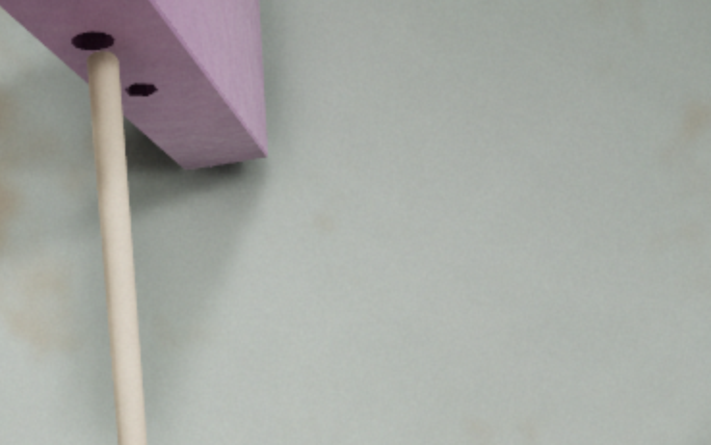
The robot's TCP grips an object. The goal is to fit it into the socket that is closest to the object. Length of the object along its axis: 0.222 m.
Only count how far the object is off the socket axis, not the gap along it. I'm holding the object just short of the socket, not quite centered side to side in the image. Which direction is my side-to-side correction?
Leftward.
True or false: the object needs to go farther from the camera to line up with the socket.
False
